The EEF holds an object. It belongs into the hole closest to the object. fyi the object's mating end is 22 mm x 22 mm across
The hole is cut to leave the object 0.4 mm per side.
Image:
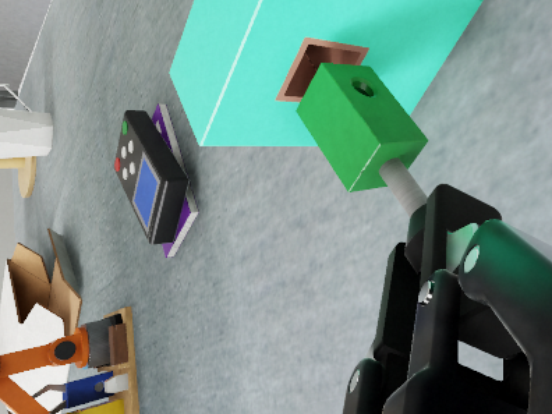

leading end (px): (333, 88)
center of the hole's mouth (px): (323, 73)
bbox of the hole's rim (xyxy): [283, 43, 361, 99]
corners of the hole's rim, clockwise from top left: (308, 43), (361, 52), (335, 99), (283, 95)
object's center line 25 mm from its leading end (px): (368, 137)
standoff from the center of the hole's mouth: 8.5 mm
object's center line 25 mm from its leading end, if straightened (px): (365, 136)
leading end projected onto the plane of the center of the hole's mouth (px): (323, 73)

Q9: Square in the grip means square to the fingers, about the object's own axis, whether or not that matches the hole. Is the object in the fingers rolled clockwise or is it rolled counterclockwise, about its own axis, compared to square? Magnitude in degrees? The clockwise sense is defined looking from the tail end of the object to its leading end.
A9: 0 degrees

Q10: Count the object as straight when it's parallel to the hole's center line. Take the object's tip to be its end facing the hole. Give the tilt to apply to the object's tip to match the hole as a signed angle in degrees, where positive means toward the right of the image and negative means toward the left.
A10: +2°

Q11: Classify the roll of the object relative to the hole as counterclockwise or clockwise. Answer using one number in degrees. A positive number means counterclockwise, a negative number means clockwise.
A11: 0

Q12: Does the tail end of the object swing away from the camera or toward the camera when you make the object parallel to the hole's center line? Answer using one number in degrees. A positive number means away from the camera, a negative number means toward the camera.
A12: -5

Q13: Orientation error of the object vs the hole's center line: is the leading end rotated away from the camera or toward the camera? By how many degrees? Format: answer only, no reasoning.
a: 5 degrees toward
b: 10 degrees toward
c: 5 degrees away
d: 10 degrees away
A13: a
